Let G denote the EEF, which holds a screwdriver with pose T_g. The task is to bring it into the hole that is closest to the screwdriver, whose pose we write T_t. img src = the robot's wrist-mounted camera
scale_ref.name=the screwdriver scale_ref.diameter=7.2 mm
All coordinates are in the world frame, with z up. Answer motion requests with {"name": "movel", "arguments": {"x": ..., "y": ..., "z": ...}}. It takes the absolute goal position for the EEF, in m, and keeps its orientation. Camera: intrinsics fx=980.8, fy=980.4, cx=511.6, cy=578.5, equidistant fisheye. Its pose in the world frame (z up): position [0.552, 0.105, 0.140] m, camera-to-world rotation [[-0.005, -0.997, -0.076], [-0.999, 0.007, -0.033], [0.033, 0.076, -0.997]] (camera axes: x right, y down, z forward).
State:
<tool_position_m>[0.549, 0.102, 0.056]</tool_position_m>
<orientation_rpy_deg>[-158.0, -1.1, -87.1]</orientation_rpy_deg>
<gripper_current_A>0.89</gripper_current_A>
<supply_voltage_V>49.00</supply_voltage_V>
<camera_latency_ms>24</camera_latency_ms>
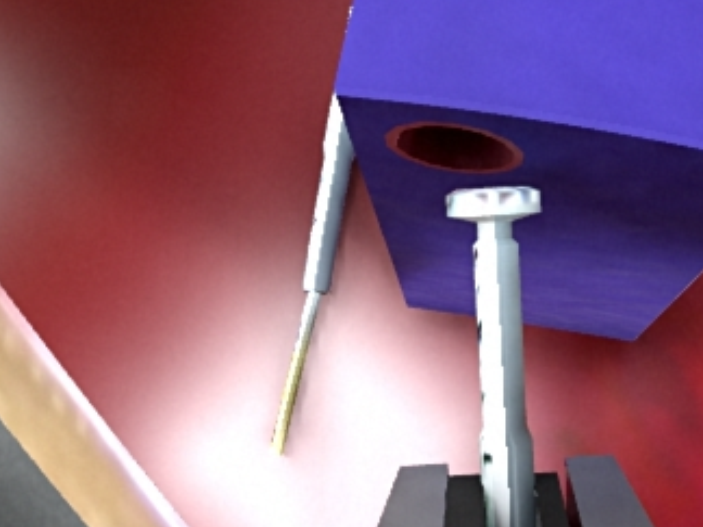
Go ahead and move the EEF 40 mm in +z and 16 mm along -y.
{"name": "movel", "arguments": {"x": 0.549, "y": 0.086, "z": 0.096}}
